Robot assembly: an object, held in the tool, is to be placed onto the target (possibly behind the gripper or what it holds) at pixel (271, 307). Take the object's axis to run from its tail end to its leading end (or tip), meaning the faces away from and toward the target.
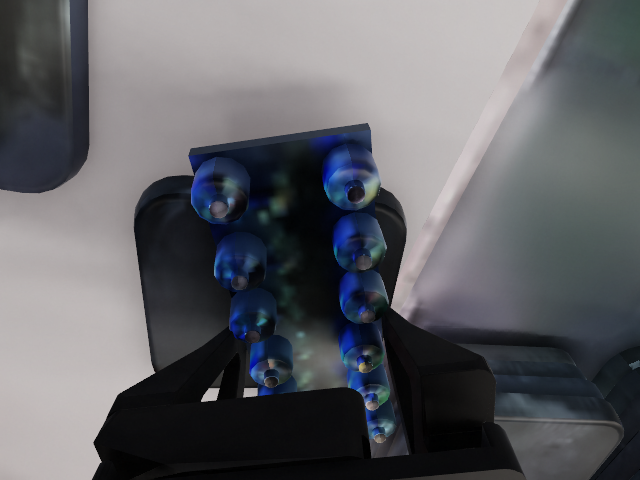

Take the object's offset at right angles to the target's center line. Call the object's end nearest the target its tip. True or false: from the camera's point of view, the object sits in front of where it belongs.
True
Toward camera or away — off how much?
4.8 mm toward the camera.
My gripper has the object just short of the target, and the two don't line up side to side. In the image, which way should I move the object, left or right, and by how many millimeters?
Left, 17.5 mm
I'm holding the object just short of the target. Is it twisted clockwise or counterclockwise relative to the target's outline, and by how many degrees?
Counterclockwise, 12 degrees.
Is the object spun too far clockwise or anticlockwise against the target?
anticlockwise
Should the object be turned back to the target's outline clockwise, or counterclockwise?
clockwise
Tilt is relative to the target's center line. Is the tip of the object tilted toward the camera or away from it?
toward
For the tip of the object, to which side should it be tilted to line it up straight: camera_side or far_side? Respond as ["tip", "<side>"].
["tip", "far_side"]
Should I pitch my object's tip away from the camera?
Yes.
